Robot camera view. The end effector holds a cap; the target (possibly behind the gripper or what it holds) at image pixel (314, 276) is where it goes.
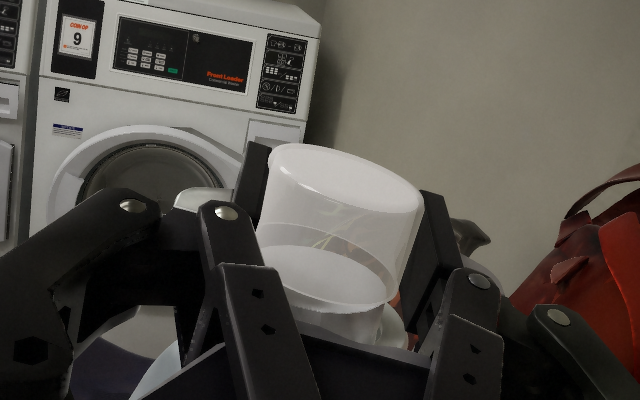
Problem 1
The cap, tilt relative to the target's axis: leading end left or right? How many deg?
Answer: Left, 6°
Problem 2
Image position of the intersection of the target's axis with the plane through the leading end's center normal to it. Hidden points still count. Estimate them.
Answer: (316, 266)
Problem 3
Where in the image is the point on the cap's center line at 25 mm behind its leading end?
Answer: (347, 178)
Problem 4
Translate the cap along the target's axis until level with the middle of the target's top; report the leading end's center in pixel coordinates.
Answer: (317, 270)
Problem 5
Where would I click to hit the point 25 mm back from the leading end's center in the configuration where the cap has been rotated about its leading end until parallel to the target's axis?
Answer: (338, 175)
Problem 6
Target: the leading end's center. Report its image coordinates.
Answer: (319, 261)
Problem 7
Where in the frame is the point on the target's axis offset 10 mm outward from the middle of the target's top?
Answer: (322, 242)
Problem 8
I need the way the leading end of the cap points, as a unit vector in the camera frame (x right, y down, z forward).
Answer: [-0.30, 0.90, 0.32]
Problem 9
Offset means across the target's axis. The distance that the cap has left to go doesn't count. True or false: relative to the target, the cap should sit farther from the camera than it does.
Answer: False
